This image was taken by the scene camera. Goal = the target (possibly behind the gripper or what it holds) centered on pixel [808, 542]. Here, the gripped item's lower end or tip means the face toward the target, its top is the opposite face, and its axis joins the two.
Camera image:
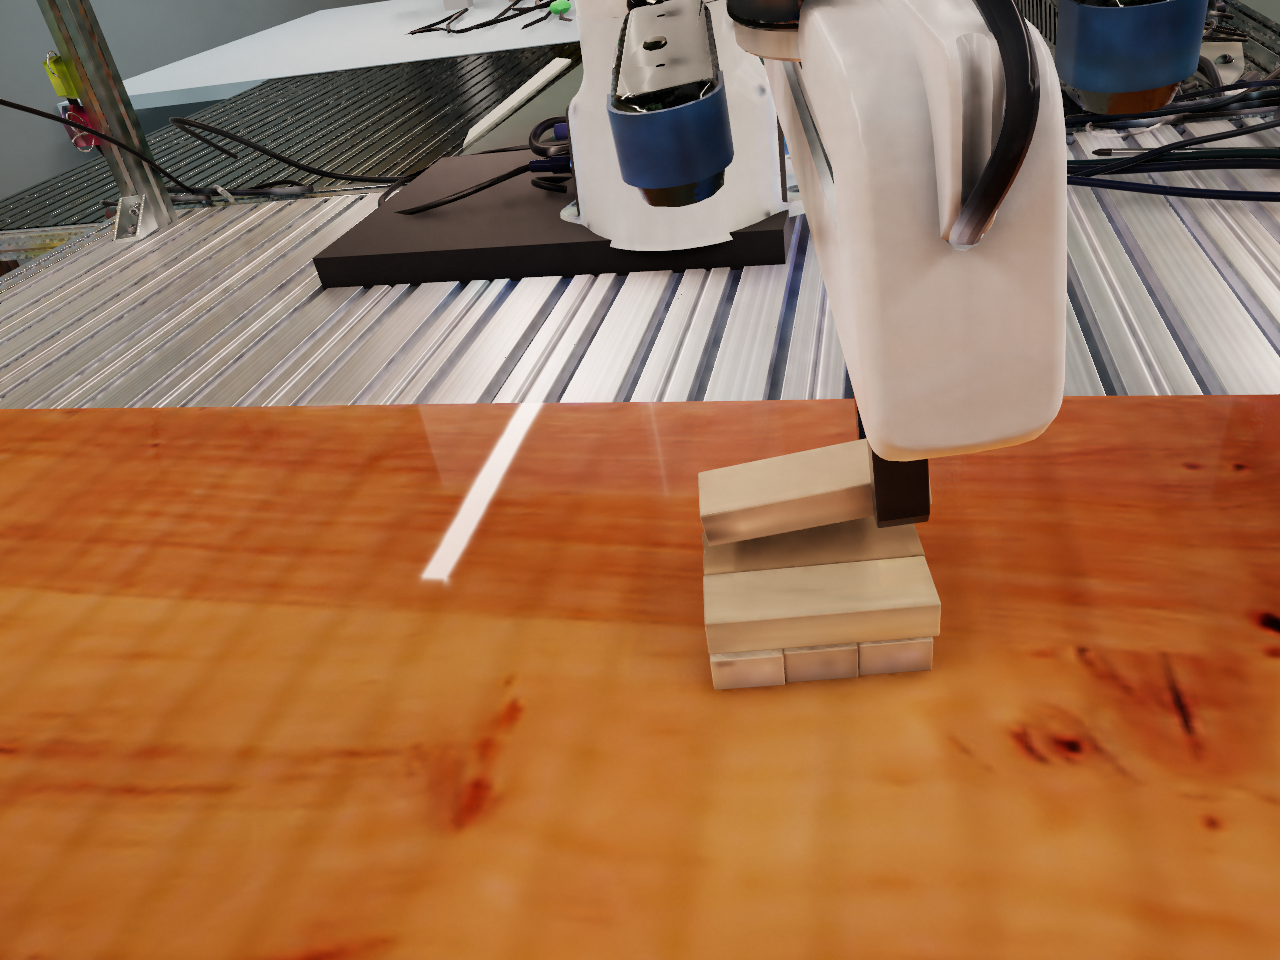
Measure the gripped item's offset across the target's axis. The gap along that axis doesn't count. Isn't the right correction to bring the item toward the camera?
Yes
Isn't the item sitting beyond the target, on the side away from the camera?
Yes
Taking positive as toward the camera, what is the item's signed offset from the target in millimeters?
-3.4 mm
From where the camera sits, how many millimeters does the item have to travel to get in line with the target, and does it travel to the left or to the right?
2.4 mm, to the left
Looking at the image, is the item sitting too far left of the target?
No
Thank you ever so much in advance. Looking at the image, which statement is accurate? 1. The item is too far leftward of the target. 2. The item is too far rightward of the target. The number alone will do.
2
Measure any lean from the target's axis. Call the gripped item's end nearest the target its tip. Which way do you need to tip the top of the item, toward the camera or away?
away
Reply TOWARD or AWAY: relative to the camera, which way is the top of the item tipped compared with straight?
TOWARD
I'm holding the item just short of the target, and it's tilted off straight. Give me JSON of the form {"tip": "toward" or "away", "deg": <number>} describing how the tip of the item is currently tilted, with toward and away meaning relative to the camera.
{"tip": "away", "deg": 4}
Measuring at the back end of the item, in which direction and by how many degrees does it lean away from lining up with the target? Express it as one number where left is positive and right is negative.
+7°
